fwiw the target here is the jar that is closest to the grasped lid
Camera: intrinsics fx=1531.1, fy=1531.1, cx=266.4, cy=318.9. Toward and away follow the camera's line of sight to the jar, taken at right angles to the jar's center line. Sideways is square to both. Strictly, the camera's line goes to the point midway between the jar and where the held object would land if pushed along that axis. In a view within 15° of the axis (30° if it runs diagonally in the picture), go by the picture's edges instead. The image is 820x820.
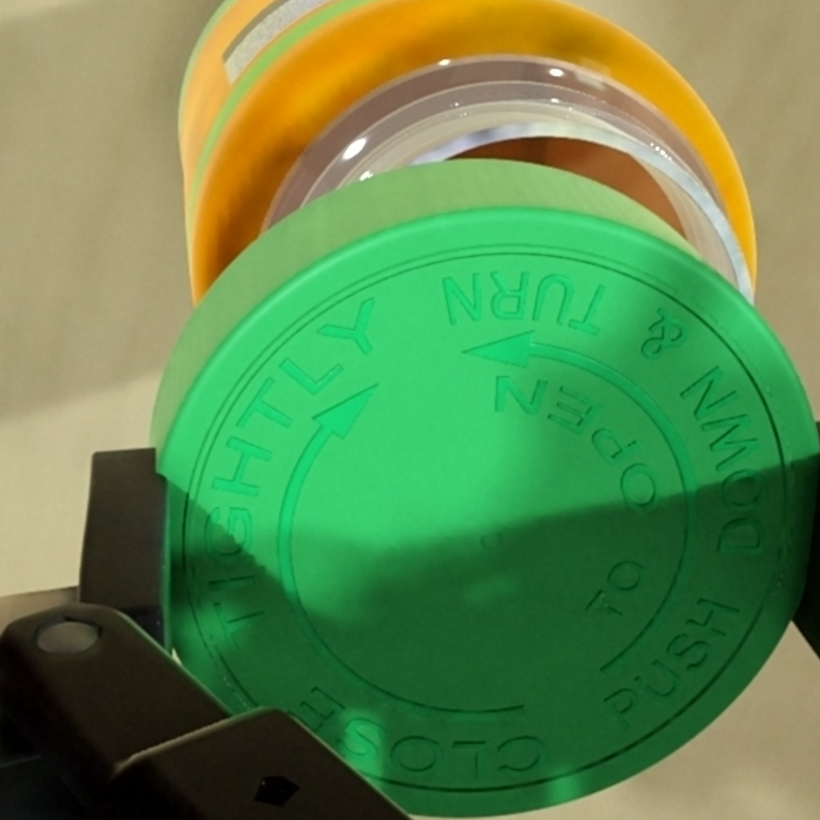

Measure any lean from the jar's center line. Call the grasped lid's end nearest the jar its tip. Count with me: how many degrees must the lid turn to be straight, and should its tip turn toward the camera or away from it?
2 degrees, away from the camera.

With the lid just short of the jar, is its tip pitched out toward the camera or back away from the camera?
Out toward the camera

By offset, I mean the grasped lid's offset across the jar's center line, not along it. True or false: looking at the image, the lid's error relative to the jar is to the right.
False

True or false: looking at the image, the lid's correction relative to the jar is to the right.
True
